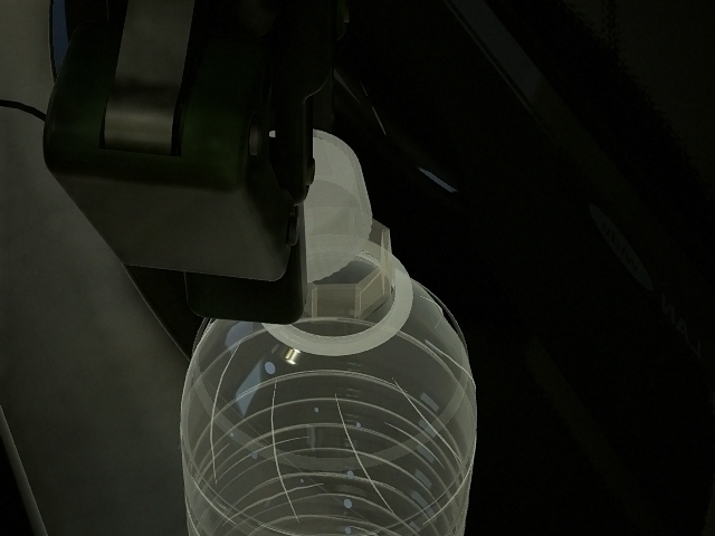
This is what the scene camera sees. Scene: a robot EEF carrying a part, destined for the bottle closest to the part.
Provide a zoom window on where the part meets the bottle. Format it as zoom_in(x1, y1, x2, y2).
zoom_in(170, 70, 490, 390)
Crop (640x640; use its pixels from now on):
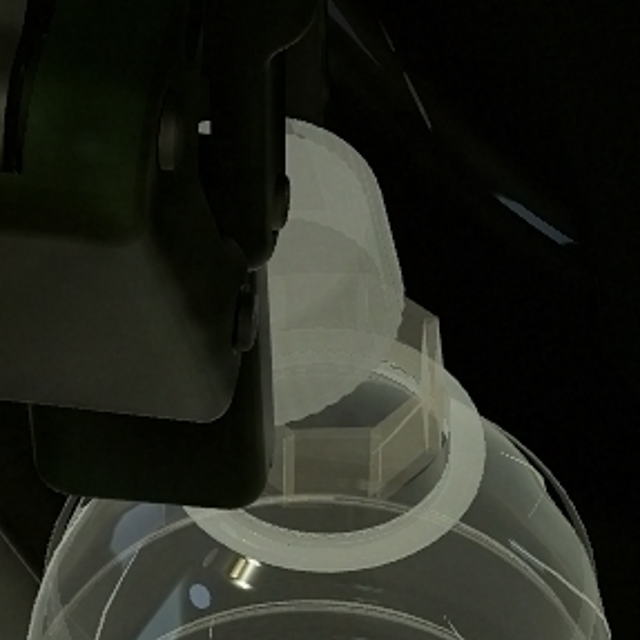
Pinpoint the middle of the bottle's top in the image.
(327, 353)
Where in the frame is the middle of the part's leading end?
(255, 315)
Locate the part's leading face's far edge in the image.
(256, 204)
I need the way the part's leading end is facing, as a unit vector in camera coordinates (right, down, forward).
[0.15, 0.64, 0.75]
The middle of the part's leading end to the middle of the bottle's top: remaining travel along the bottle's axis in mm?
5.0 mm
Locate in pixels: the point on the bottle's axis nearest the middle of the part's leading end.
(328, 317)
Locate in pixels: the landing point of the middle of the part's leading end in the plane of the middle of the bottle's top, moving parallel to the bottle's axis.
(254, 351)
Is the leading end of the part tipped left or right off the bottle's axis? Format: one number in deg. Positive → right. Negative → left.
+10
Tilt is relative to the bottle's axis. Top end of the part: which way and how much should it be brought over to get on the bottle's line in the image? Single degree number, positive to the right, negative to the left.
10°
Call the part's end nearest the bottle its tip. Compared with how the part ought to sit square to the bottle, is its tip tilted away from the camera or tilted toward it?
Away from the camera
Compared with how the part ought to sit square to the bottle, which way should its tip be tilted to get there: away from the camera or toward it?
Toward it
